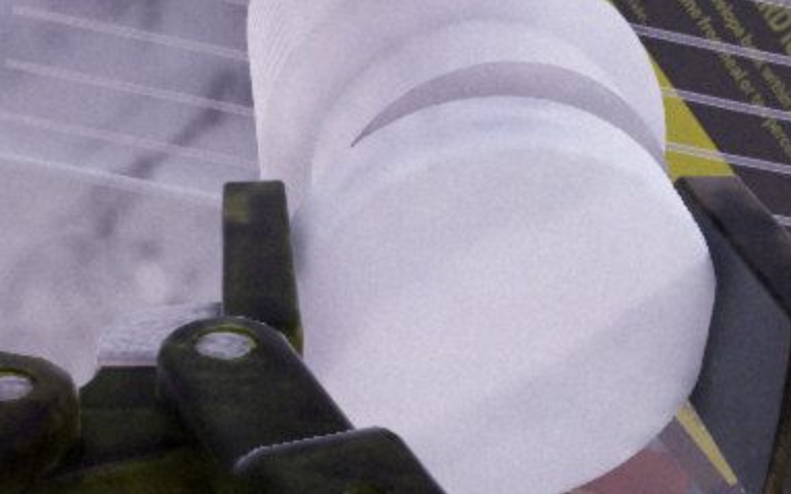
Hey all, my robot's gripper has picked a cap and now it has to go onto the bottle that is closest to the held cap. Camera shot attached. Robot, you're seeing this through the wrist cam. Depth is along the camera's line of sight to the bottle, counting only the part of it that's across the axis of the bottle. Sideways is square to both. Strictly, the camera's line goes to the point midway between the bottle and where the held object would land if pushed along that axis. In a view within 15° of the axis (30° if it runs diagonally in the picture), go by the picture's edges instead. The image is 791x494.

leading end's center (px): x=479, y=286
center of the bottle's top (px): x=497, y=231
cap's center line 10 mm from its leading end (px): x=495, y=334
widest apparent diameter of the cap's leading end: 421 px
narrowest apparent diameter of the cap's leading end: 349 px
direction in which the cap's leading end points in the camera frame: [-0.01, -0.53, 0.85]
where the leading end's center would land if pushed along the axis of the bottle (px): x=470, y=262
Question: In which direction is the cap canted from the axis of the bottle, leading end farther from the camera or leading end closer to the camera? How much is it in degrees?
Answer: closer, 5°
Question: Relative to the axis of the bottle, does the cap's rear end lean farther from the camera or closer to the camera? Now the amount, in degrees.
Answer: farther, 5°
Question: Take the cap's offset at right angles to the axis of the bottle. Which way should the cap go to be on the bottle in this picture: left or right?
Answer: right
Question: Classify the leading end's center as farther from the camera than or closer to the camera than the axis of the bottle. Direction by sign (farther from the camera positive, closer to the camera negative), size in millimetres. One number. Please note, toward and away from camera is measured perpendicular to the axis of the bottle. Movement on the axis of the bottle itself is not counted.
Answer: 2
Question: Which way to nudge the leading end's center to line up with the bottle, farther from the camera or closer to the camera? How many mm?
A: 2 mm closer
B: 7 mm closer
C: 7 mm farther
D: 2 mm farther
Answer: A
